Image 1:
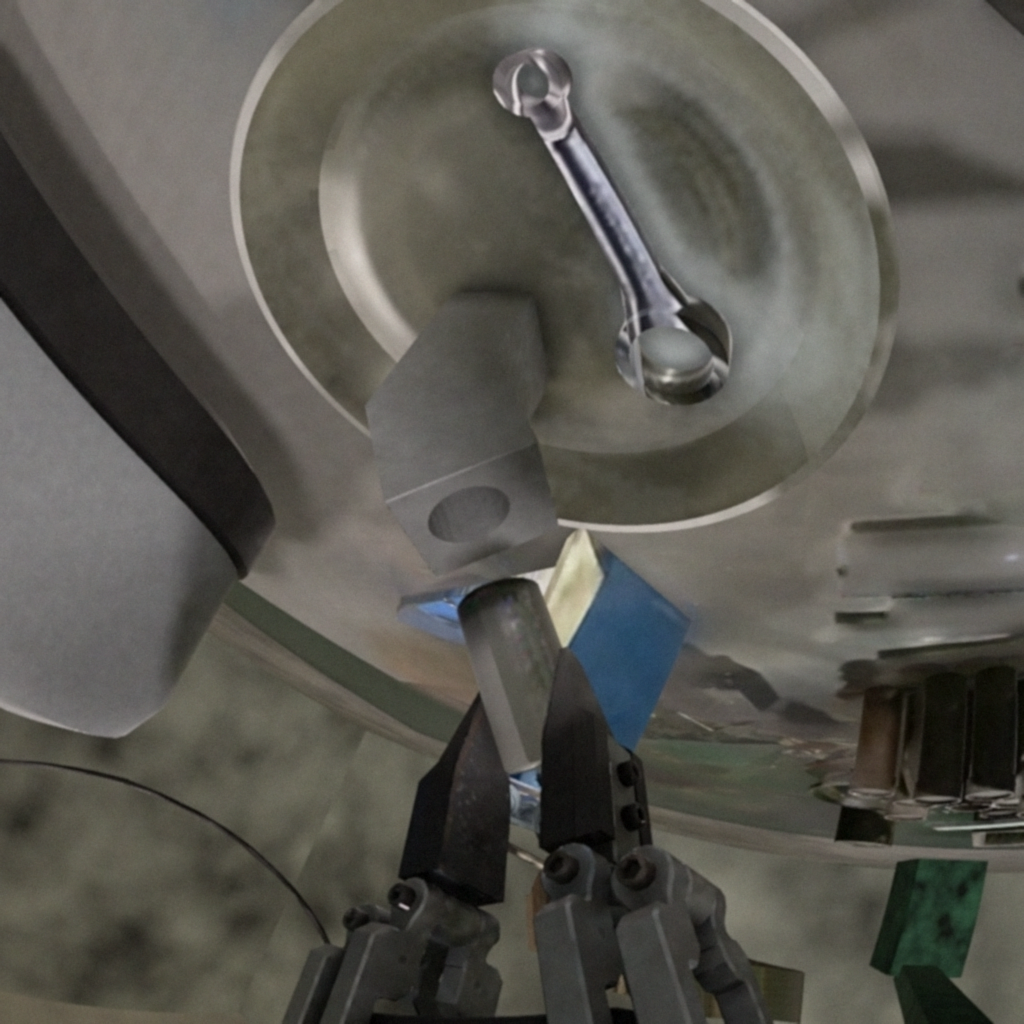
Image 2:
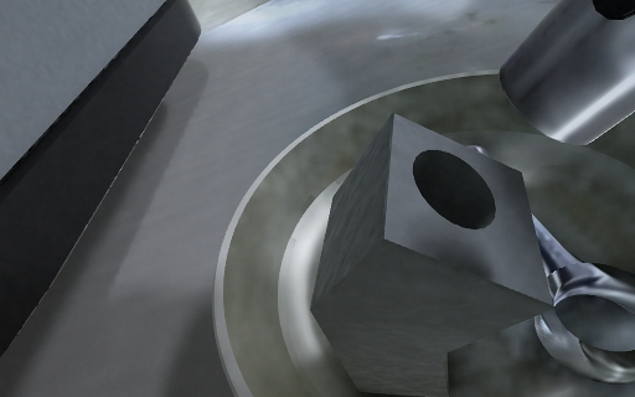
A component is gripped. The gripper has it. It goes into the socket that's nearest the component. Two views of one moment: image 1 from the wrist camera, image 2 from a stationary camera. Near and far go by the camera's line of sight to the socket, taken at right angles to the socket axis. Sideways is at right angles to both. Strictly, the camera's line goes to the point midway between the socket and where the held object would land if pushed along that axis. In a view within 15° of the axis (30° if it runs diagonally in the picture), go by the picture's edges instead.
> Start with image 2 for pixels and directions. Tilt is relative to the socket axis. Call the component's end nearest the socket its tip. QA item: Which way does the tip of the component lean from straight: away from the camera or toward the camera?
The tip leans 3.9° away from the camera.
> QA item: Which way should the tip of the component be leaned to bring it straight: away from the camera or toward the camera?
The tip should be leaned 3.9° toward the camera.
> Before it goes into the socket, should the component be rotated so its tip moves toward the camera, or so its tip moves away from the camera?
It should be rotated so its tip moves toward the camera.
